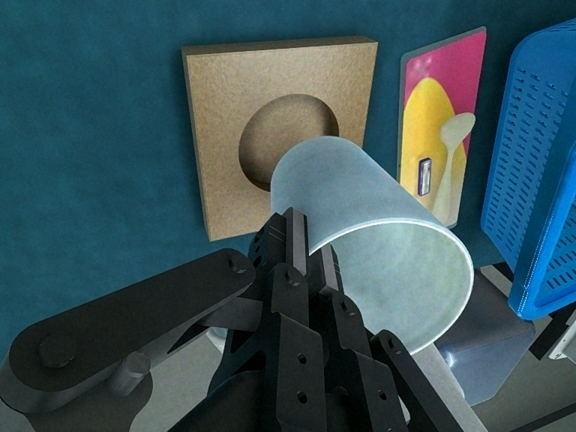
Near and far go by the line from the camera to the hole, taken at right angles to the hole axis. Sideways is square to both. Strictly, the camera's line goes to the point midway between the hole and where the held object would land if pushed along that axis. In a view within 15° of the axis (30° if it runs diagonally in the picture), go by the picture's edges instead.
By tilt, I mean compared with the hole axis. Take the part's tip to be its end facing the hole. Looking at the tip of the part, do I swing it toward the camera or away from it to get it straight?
Toward
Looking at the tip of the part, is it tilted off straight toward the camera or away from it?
Away
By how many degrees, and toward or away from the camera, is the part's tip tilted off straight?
11.6 degrees, away from the camera.
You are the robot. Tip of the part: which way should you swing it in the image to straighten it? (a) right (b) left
b
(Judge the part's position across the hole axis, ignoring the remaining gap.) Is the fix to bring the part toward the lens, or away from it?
Toward the lens, 12.1 mm.
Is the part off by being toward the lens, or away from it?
Away from the lens, 12.1 mm.
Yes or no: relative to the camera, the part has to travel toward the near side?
Yes
